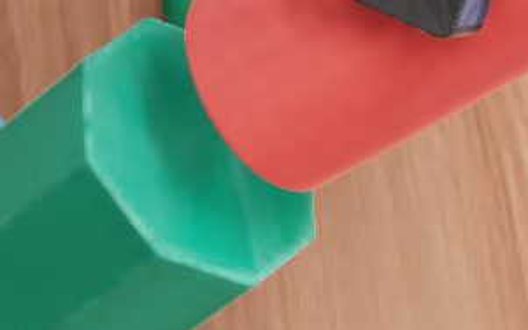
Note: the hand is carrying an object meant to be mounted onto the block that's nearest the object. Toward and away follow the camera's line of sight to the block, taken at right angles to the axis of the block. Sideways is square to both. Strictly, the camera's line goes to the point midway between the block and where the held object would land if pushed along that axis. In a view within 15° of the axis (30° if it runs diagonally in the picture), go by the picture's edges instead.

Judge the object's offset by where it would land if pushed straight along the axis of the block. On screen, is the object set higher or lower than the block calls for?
higher

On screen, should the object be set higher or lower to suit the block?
lower

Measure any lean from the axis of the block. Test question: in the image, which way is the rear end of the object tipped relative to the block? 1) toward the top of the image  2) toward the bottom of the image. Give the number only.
2

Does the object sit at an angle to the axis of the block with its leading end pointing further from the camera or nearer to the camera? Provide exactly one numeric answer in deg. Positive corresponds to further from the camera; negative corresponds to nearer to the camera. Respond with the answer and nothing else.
-9

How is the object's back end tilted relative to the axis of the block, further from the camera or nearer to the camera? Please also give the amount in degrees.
Further, 9°

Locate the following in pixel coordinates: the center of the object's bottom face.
(259, 89)

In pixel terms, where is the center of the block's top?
(203, 147)

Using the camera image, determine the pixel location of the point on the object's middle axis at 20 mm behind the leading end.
(377, 22)

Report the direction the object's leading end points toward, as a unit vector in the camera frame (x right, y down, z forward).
[-0.75, 0.39, 0.54]

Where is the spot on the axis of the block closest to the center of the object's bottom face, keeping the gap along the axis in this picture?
(268, 97)

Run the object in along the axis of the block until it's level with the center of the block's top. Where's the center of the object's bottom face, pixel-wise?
(194, 139)

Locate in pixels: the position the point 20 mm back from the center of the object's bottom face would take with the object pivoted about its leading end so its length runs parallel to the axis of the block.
(354, 15)
